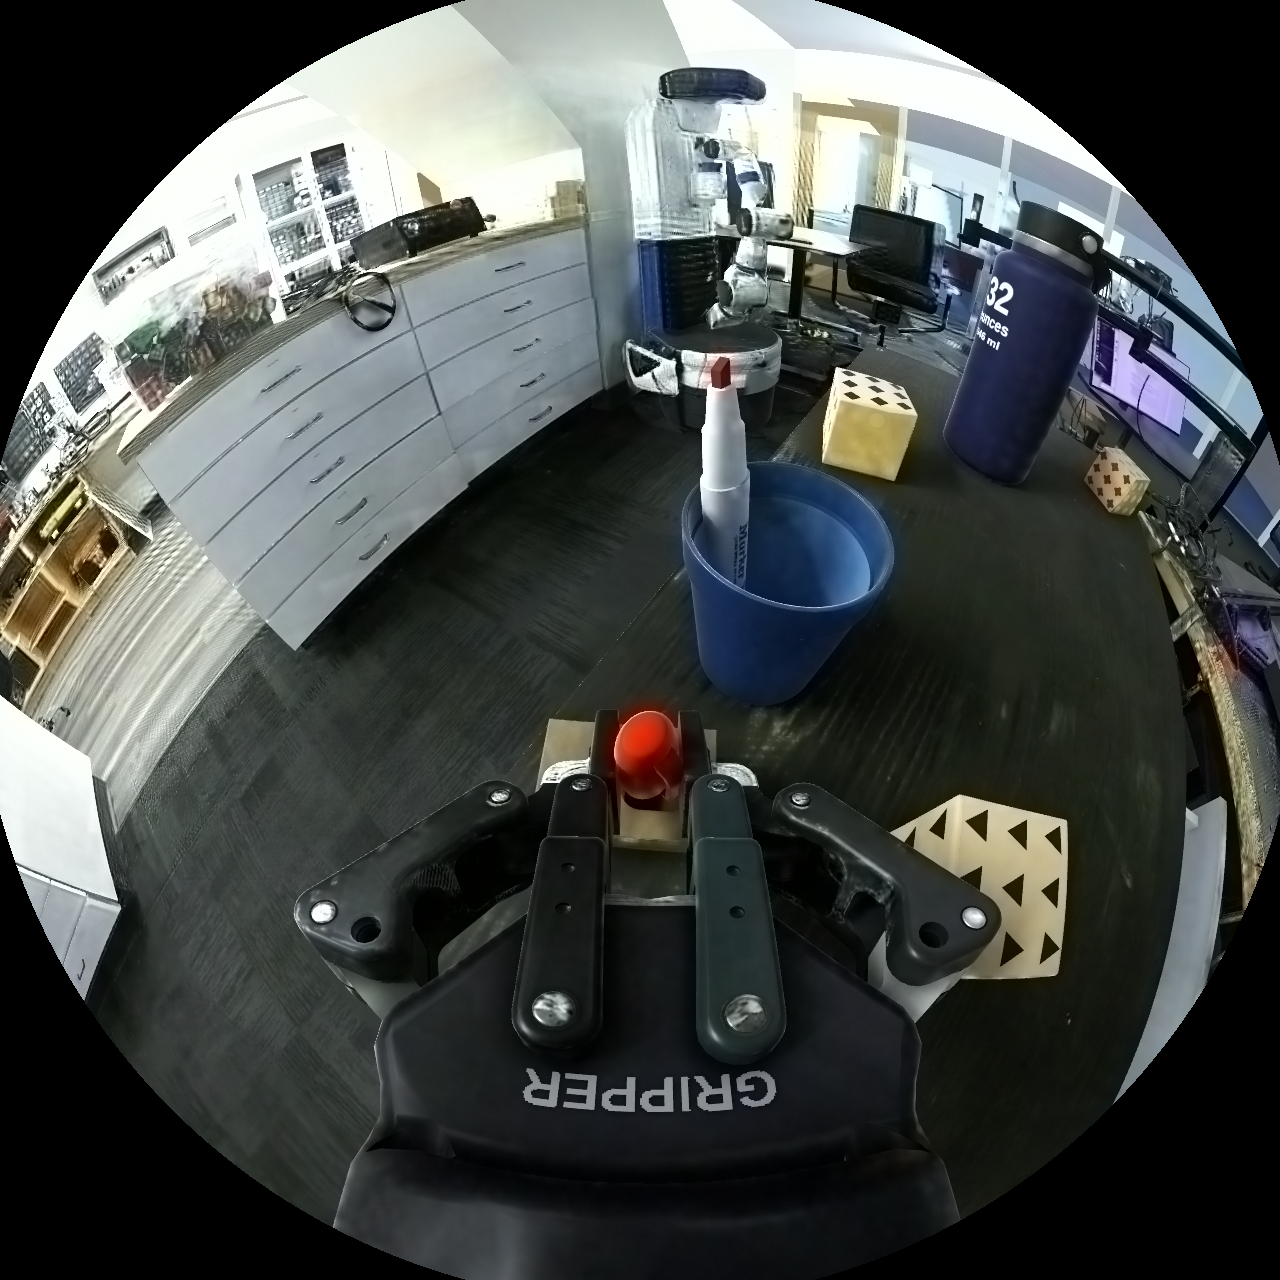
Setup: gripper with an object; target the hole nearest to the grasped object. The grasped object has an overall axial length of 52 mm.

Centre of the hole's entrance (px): (654, 783)
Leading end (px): (653, 775)
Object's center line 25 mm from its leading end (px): (651, 760)
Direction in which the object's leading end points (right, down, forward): [0.05, 0.46, 0.89]
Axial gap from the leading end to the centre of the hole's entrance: 2.6 mm
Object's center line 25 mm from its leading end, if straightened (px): (650, 752)
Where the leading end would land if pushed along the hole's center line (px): (653, 778)
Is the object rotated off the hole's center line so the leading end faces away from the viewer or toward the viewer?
Away
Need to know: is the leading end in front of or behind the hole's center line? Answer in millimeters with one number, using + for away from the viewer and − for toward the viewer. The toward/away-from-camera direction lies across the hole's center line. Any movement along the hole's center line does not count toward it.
2.0
